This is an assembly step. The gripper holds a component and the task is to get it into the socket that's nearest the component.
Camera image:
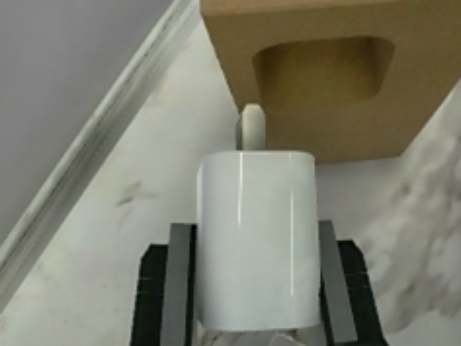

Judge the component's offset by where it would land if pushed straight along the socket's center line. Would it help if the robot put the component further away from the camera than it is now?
No
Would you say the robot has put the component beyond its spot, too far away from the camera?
Yes
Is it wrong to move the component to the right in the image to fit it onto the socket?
No
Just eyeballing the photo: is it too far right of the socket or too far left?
It's too far left.
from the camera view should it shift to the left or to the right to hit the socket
to the right
